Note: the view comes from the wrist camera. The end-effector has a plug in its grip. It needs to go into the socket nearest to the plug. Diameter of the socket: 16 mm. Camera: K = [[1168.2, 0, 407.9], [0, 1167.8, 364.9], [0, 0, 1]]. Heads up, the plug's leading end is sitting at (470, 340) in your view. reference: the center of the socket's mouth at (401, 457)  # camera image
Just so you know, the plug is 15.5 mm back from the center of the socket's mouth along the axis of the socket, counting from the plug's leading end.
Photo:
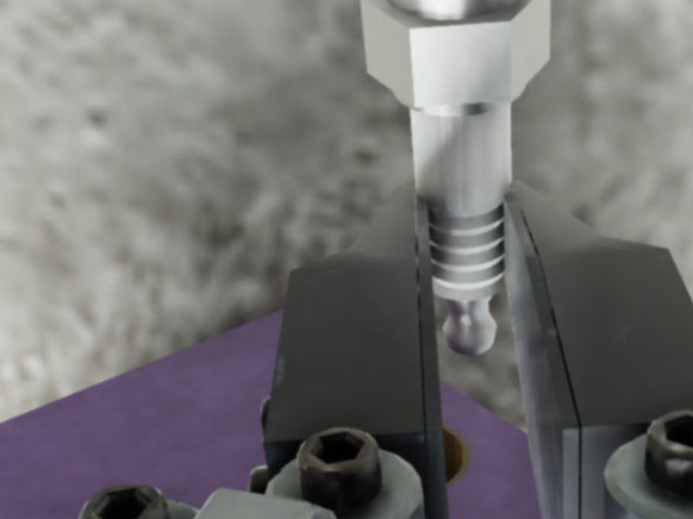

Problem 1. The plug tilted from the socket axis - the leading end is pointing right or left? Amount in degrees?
right, 1°
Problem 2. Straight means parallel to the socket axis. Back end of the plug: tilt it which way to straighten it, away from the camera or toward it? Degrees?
Away from the camera, 9°
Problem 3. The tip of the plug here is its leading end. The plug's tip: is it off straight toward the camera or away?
Away, by 9°.
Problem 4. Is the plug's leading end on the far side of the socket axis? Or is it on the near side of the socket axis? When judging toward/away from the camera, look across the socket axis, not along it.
far side
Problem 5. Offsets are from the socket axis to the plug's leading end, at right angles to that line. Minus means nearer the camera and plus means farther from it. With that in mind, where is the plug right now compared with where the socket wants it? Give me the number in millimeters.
+2.0 mm
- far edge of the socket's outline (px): (400, 421)
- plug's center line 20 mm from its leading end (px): (464, 200)
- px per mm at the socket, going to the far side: 4.7
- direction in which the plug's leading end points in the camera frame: [0.07, 0.76, 0.65]
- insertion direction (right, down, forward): [0.05, 0.85, 0.53]
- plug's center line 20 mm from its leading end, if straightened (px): (465, 186)
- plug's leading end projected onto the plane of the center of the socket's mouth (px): (473, 444)
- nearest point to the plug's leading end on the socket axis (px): (393, 352)
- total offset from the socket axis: 9.5 mm
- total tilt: 9°
